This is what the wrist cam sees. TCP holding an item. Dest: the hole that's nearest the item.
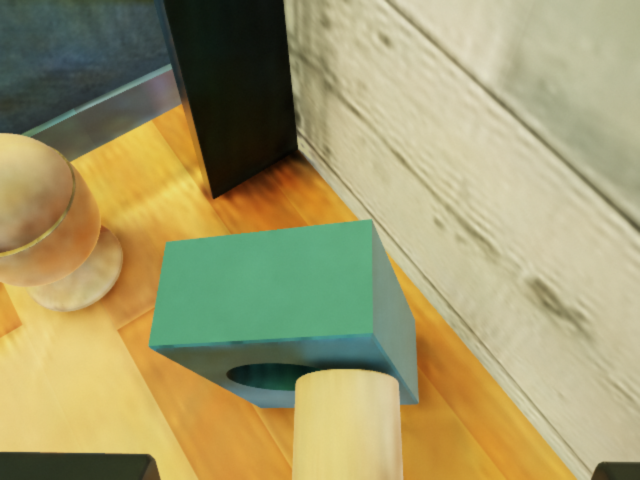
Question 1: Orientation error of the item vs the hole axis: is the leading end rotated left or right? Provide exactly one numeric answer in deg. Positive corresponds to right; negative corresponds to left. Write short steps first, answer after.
Leading end at (347, 382)
20 mm back along its center line: (347, 457)
If it were straight, that would be at (346, 457)
The difference has a component of 1.2 px right
At about 3.77 px/mm, that's 1.2 / 3.77 = 0.3 mm
Its tail end leans asin(0.3 / 20) = 1° that way, so its leading end points left
=> -1

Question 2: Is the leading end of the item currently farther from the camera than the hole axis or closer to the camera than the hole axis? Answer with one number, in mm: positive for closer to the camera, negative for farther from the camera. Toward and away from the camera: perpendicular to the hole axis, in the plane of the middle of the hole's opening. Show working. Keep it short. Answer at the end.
Leading end at (347, 382), hole at (282, 378)
Gap along the axis ≈ 2.9 mm
Pushed straight in, it lands at (347, 371)
Its miss has a component of 8.8 px closer to the camera
Scale that way ≈ 0.84 px/mm
Offset = 8.8 / 0.84 = 10.5 mm
=> 10.5

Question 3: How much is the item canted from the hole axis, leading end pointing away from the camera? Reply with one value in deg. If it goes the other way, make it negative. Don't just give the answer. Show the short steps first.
If it were straight, the item would be seen about 77° from end-on
It's seen about 76° from end-on
Its tail end leans 77 - 76 = 1° closer to the camera, so its leading end points farther from the camera
=> 1

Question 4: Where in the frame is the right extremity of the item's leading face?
(398, 383)

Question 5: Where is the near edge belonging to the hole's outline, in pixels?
(279, 363)

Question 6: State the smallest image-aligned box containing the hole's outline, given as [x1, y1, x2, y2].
[226, 363, 338, 390]

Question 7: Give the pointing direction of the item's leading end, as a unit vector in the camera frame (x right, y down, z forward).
[0.02, -0.88, 0.47]

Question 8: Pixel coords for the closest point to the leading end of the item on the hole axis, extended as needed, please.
(281, 387)

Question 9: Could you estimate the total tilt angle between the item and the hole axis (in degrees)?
1

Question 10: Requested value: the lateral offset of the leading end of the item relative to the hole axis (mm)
21.5
